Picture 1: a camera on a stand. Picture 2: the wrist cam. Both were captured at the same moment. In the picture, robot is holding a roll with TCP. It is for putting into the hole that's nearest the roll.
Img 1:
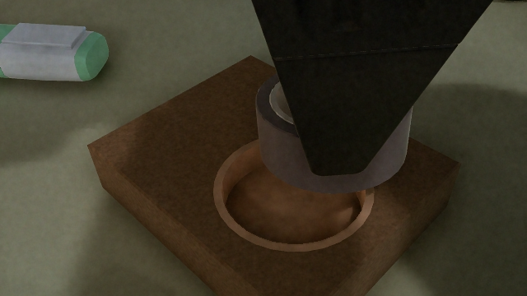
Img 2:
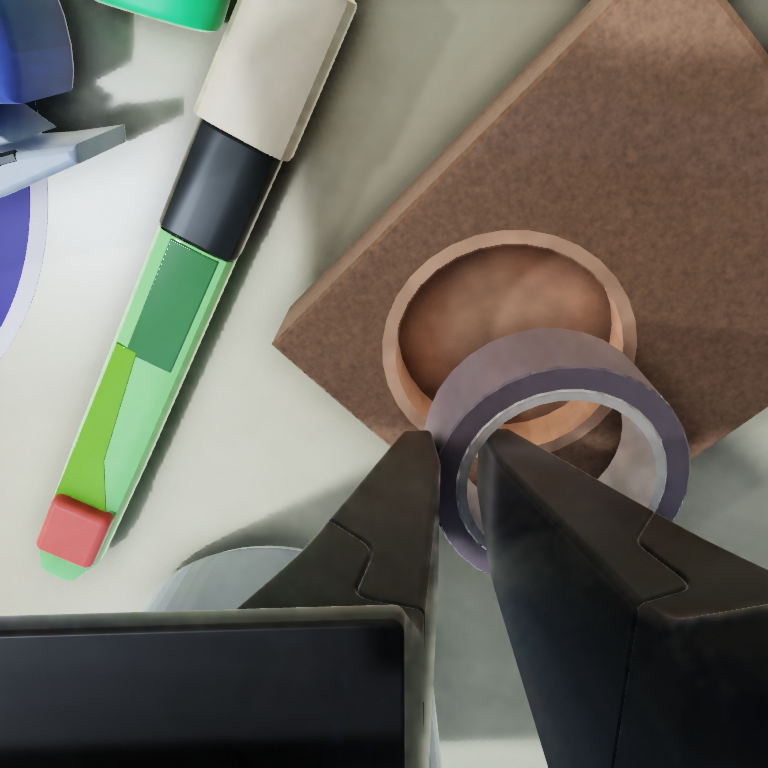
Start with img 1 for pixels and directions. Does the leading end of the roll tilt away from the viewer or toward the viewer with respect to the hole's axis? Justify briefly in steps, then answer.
Leading end at (331, 146)
10 mm back along its center line: (332, 112)
If it were straight, that would be at (334, 115)
The difference has a component of 2.2 px away from the viewer
At about 2.58 px/mm, that's 2.2 / 2.58 = 0.9 mm
Its tail end leans asin(0.9 / 10) = 5° that way, so its leading end points toward the viewer
Answer: toward
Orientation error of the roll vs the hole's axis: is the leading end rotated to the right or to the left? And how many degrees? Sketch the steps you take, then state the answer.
Leading end at (331, 146)
10 mm back along its center line: (332, 112)
If it were straight, that would be at (334, 115)
The difference has a component of 2.3 px to the left
At about 4.19 px/mm, that's 2.3 / 4.19 = 0.5 mm
Its tail end leans asin(0.5 / 10) = 3° that way, so its leading end points to the right
Answer: 3 deg right
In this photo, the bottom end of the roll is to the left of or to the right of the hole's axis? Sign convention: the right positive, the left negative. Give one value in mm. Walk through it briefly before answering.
Leading end at (331, 146), hole at (293, 185)
Gap along the axis ≈ 9.3 mm
Pushed straight in, it lands at (329, 172)
Its miss has a component of 35.5 px to the right
Scale that way ≈ 3.82 px/mm
Offset = 35.5 / 3.82 = 9.3 mm
Answer: 9.3
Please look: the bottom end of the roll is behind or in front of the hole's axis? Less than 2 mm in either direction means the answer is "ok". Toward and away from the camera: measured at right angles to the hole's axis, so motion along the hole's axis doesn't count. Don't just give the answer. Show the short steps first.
Img 1: leading end at (331, 146), hole at (293, 185)
Img 2: leading end at (538, 435), hole at (507, 353)
Let g be the gap along the axis, d the offset away from img 1's camera, and s the offset to the right in img 1
s ≈ 9.3 mm
In img 1 it looks 10.3 mm out along the axis: 0.68 g + 0.73 d - 0.04 s = 10.3
In img 2 it looks 2.3 mm across the axis (right is positive): 0.94 d - 0.34 s = 2.3
Solving: g = 9.5 mm, d = 5.8 mm
Answer: behind
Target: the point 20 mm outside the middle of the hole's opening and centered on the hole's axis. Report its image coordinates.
(294, 126)
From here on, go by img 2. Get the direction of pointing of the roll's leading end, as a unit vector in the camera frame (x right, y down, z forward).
[-0.03, -0.41, 0.91]
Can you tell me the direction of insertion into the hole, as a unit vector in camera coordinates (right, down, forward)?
[0.07, -0.45, 0.89]
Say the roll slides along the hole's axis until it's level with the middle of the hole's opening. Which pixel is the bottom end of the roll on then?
(531, 407)
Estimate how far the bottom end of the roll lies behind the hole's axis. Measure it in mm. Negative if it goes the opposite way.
10.8
